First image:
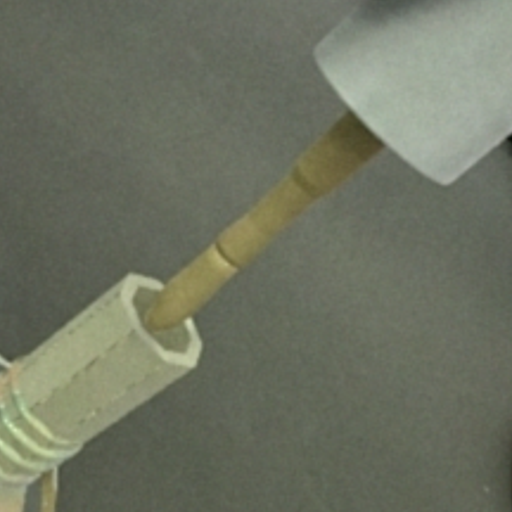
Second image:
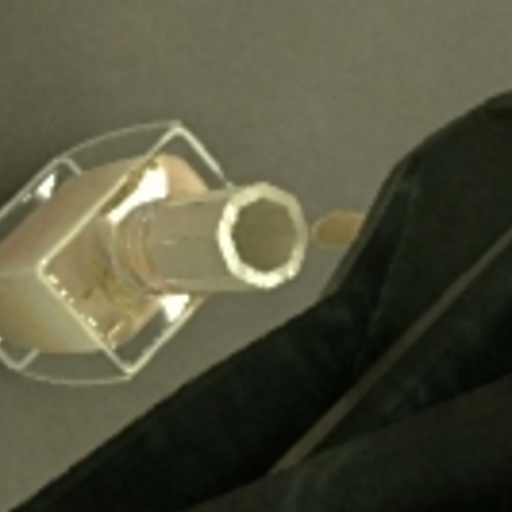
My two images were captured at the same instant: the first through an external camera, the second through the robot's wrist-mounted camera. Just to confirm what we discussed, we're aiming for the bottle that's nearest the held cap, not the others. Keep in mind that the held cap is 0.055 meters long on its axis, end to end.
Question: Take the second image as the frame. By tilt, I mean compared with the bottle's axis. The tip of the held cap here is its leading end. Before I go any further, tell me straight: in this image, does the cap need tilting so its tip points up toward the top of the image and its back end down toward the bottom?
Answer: No
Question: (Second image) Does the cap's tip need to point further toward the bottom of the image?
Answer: Yes
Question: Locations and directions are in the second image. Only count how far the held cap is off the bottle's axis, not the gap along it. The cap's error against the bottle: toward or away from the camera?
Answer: Away
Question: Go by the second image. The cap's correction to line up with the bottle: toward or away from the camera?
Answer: Toward
